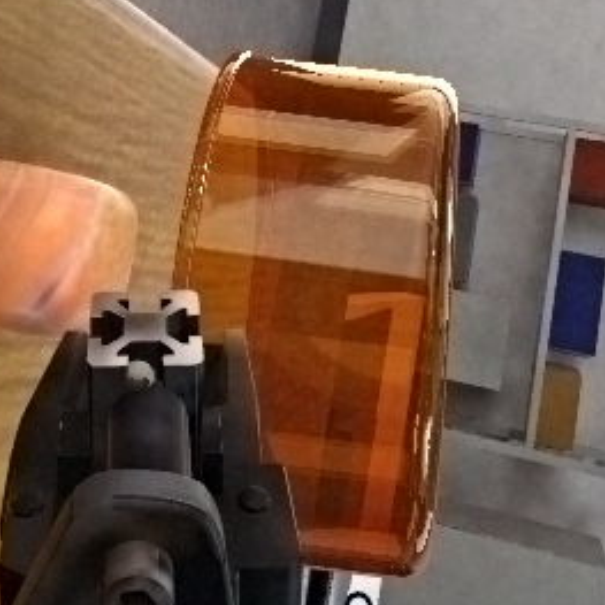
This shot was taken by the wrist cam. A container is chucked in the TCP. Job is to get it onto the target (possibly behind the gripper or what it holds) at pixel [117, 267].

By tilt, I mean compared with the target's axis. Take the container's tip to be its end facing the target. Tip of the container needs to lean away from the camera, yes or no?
Yes
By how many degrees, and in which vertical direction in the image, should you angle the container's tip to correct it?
5° up
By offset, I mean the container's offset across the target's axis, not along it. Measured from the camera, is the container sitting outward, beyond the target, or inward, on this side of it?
Inward
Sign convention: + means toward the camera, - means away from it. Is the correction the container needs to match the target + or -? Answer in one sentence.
The correction is -.
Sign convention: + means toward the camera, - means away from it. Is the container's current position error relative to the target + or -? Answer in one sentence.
The error is +.
